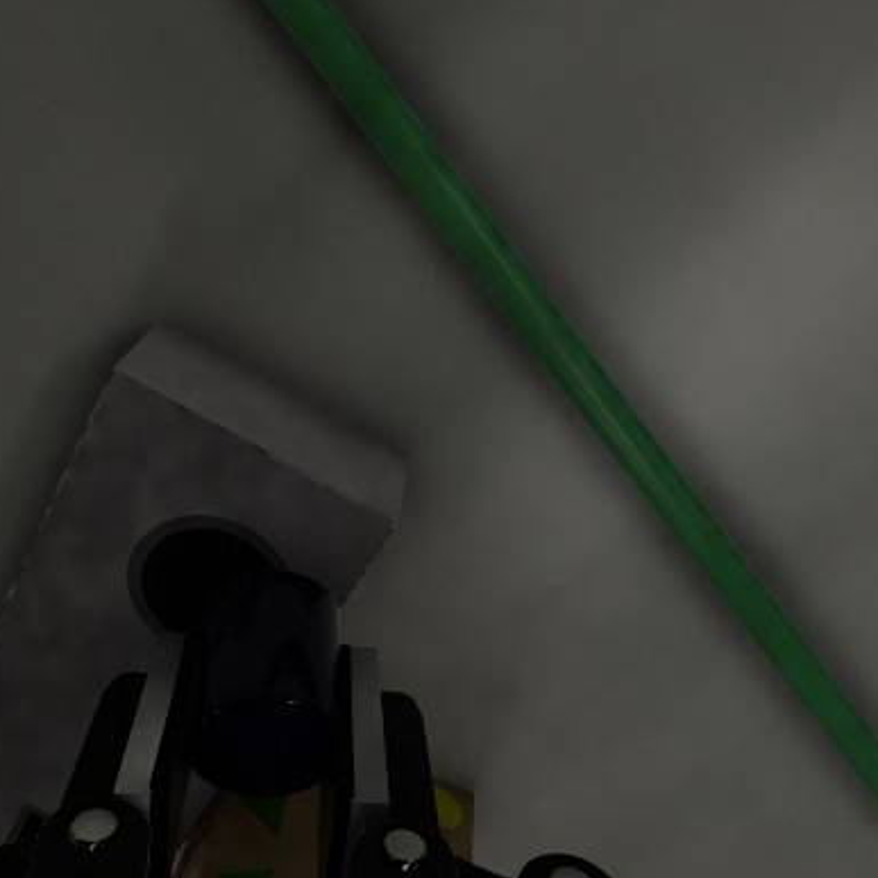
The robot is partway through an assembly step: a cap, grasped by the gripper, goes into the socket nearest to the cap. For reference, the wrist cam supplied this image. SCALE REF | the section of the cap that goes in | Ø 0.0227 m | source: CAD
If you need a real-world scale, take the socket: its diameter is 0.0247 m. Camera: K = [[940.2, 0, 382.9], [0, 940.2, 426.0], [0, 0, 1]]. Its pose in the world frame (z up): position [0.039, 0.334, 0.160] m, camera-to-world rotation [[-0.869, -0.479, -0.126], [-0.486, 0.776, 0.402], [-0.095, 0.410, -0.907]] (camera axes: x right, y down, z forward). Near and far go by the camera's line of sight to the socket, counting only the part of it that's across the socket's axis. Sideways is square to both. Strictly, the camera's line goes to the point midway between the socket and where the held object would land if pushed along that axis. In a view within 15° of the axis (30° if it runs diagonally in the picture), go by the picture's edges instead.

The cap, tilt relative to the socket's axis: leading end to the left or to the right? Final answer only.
left
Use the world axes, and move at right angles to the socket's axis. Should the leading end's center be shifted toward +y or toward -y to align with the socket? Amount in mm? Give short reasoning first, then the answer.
Move to the right ≈ -11.7 mm, along [-0.99, -0.13, 0.00]
Move away from the viewer ≈ 4.1 mm, along [-0.13, 0.99, 0.00]
y: -11.7 × -0.13 + 4.1 × 0.99 = 5.6 mm
Answer: +y, 5.6 mm
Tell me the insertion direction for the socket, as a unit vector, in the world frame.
[0.00, 0.00, -1.00]
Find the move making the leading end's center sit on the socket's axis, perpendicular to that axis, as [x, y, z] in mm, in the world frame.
[11.0, 5.7, 0.0]
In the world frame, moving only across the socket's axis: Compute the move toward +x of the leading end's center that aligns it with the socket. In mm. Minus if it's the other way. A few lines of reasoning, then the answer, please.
Move to the right ≈ -11.7 mm, along [-0.99, -0.13, 0.00]
Move away from the viewer ≈ 4.1 mm, along [-0.13, 0.99, 0.00]
x: -11.7 × -0.99 + 4.1 × -0.13 = 11.0 mm
Answer: 11.0
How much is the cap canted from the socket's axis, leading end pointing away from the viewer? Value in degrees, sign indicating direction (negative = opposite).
-6
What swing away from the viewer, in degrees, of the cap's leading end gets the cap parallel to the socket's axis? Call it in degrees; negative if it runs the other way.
6
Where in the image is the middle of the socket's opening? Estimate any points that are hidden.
[210, 589]
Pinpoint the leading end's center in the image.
[272, 618]
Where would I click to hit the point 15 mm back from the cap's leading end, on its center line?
[268, 689]
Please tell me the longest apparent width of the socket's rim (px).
142 px
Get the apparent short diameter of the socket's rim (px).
115 px
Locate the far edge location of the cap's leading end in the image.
[252, 662]
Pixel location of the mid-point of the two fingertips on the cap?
[270, 688]
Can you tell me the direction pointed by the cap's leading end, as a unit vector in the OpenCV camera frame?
[-0.05, -0.56, 0.83]
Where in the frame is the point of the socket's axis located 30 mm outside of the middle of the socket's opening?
[156, 706]
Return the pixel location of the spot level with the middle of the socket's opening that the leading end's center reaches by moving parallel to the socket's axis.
[280, 595]
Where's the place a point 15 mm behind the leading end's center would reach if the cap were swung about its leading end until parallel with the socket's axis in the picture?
[252, 677]
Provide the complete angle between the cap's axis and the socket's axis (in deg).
13°
